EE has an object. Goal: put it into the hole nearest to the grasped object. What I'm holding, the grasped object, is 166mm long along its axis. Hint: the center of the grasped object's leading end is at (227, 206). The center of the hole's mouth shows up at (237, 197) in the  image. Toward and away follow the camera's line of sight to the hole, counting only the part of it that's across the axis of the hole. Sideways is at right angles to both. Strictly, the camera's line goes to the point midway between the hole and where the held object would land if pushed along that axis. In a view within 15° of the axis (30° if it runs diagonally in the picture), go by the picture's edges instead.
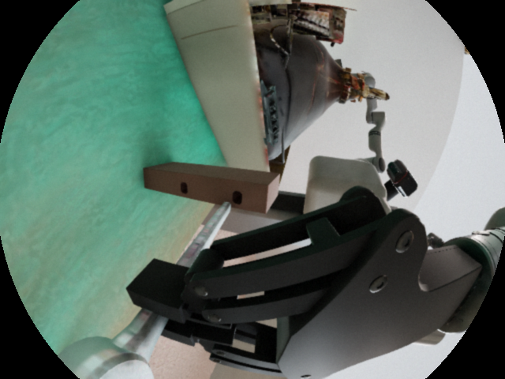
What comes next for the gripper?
Tilt the object's tail end 7° up in the image and 11° away from the camera, pivoting on its leading end. Shift the object 1 mm up in the image and 11 mm towards the camera. Then push it straight in.
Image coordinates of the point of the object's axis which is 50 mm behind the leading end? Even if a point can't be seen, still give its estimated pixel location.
(209, 233)
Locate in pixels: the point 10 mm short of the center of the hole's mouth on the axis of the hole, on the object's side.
(232, 201)
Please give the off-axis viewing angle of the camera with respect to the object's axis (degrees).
24°
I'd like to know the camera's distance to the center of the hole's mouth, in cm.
15.3 cm
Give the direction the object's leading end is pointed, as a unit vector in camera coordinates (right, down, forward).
[0.09, -0.24, 0.97]
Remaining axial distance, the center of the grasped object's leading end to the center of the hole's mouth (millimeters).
4 mm
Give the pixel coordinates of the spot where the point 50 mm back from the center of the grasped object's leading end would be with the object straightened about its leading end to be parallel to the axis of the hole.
(193, 232)
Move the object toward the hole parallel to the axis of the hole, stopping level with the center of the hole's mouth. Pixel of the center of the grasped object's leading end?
(229, 205)
